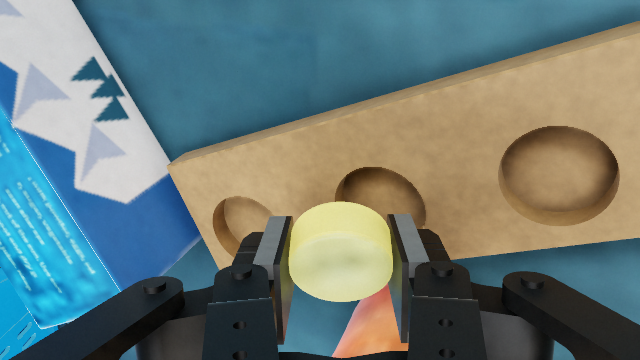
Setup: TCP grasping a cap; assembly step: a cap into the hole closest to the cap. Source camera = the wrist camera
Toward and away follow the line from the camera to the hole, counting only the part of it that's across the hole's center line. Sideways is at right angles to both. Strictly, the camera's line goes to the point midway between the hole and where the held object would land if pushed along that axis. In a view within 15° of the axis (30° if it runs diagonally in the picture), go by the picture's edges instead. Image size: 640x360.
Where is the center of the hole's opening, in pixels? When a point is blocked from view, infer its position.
(378,209)
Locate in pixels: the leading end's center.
(340,235)
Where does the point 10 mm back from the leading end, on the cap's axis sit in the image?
(340,261)
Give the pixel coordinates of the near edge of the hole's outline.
(401,175)
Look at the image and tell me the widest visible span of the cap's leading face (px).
99 px
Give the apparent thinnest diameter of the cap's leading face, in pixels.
68 px
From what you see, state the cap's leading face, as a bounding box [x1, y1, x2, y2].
[291, 199, 390, 268]
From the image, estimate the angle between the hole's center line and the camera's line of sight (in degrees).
35 degrees
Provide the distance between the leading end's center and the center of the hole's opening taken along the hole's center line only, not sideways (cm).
1.9 cm
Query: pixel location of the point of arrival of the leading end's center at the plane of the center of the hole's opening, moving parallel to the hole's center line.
(361,204)
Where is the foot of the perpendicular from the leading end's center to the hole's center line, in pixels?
(359,241)
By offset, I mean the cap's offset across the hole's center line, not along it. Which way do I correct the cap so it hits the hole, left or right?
right
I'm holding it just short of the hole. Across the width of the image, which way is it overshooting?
To the left.
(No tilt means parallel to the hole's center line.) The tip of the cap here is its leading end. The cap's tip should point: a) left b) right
b
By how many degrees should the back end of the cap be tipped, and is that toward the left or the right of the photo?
24°, toward the left.
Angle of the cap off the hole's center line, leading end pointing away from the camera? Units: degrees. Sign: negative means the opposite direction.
-3
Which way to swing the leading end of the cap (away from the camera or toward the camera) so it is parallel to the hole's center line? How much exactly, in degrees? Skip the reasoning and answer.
away, 3 degrees
